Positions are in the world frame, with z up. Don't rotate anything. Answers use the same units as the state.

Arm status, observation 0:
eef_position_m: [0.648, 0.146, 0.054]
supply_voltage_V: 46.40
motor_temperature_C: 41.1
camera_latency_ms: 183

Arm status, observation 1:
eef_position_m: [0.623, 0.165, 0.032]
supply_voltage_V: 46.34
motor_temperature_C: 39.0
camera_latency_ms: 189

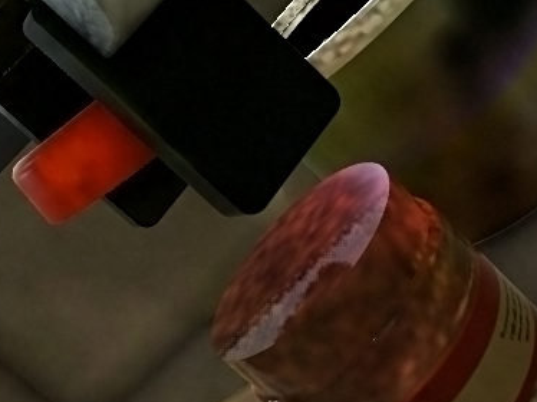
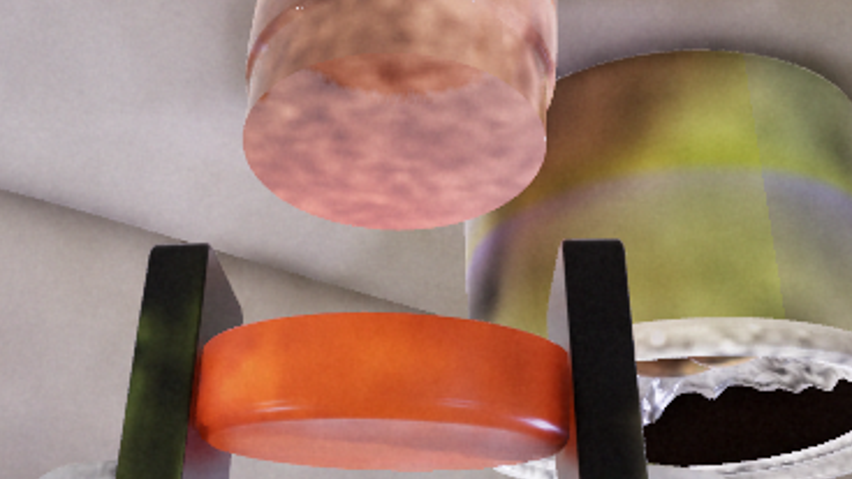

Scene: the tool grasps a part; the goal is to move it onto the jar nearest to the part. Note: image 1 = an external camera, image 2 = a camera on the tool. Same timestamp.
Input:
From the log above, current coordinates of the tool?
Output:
[0.623, 0.165, 0.032]
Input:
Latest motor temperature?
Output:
39.0 C
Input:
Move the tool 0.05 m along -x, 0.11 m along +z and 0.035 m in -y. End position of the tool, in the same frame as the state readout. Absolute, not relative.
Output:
[0.573, 0.130, 0.142]
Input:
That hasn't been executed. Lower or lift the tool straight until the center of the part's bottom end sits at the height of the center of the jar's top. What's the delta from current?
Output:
[0.000, 0.000, -0.029]
